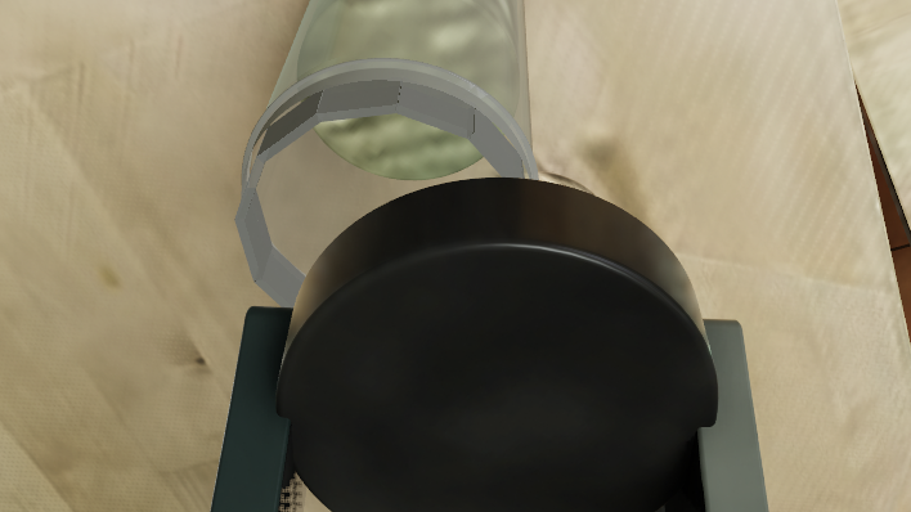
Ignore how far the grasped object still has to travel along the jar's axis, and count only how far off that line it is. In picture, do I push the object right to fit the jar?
No
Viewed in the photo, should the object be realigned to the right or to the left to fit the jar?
Left
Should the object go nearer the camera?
No
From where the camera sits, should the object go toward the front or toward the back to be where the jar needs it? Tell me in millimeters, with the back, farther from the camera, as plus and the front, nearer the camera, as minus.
+6.3 mm
